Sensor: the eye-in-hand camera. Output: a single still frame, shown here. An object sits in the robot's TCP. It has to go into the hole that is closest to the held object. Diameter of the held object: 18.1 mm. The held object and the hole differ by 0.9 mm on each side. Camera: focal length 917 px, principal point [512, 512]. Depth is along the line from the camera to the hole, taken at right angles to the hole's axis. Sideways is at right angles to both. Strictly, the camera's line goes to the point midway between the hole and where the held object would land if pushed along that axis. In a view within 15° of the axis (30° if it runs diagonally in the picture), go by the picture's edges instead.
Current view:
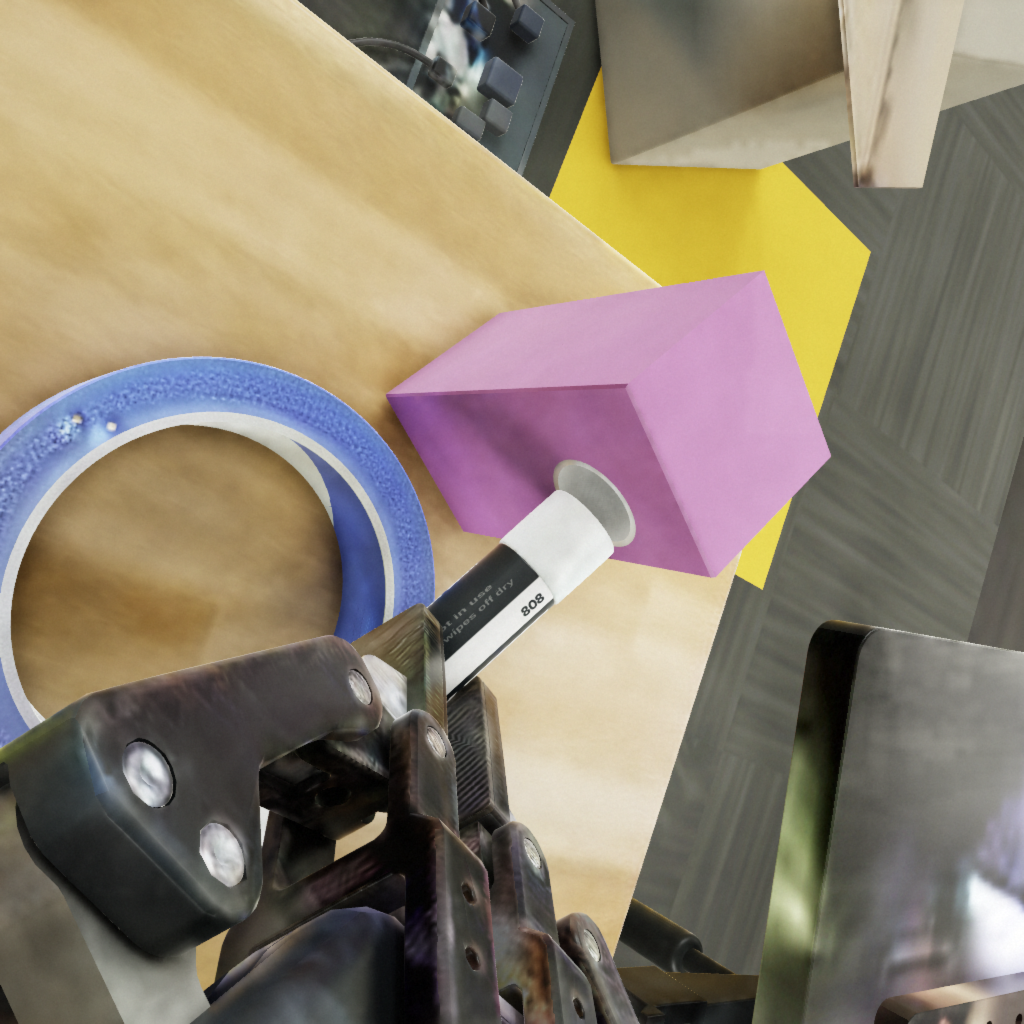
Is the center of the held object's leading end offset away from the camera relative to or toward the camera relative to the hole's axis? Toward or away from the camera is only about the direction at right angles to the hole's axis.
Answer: Away
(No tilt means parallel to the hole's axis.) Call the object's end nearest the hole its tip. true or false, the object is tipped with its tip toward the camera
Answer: true
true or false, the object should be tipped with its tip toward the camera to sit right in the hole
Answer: false
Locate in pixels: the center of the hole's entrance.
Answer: [593, 503]
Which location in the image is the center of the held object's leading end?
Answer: [584, 521]
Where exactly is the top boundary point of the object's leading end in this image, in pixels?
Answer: [556, 490]
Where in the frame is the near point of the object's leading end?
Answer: [593, 513]
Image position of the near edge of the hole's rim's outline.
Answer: [611, 487]
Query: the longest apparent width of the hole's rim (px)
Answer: 94 px
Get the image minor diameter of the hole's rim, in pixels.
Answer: 47 px
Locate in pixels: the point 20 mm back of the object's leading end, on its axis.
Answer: [516, 583]
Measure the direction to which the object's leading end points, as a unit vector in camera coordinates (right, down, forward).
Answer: [0.73, -0.65, 0.21]
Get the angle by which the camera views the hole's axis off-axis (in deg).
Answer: 60 degrees
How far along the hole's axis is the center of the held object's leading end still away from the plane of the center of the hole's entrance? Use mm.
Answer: 2.8 mm
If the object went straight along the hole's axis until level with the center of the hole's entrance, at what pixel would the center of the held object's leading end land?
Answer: [593, 513]
